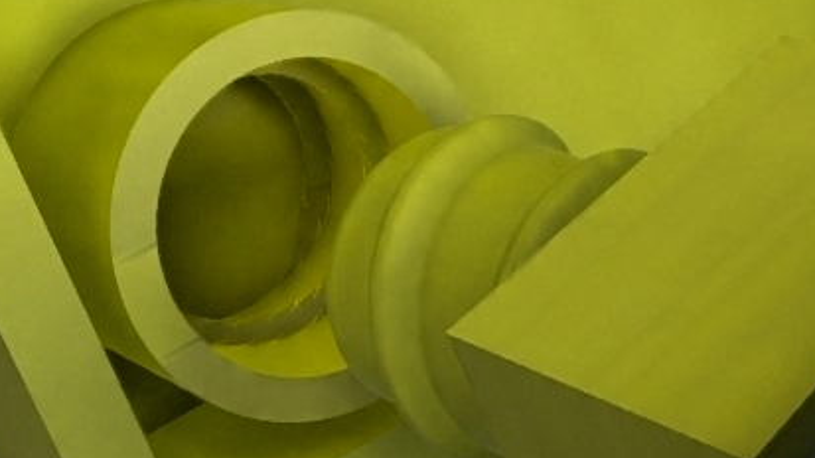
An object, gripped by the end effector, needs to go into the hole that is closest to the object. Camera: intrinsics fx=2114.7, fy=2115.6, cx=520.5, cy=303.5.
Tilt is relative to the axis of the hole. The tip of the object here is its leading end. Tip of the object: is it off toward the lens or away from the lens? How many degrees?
Toward the lens, 13°
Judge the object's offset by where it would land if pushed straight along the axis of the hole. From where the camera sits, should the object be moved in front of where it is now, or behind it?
in front
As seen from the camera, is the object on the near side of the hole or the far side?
far
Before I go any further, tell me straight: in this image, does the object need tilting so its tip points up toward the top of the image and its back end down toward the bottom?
No
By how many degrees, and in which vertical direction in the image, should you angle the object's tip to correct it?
3° down
